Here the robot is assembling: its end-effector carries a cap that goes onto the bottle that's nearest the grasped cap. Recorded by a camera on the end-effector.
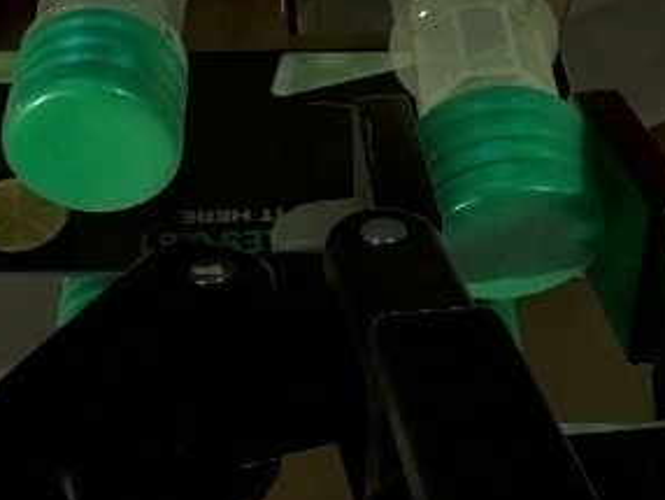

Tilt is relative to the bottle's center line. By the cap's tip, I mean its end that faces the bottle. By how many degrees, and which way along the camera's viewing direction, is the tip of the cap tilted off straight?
6.9° toward the camera
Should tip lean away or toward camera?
away
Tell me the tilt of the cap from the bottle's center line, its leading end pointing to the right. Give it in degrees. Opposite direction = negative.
1.0
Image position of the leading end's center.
(493, 144)
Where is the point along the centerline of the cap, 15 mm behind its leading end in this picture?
(509, 234)
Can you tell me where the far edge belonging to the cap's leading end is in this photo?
(504, 198)
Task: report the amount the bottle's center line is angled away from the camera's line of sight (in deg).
43.6°
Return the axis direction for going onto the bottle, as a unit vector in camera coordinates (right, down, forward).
[0.02, -0.71, 0.70]
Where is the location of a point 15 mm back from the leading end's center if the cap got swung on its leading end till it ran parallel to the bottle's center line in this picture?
(509, 226)
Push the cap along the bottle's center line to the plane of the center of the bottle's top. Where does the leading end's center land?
(489, 121)
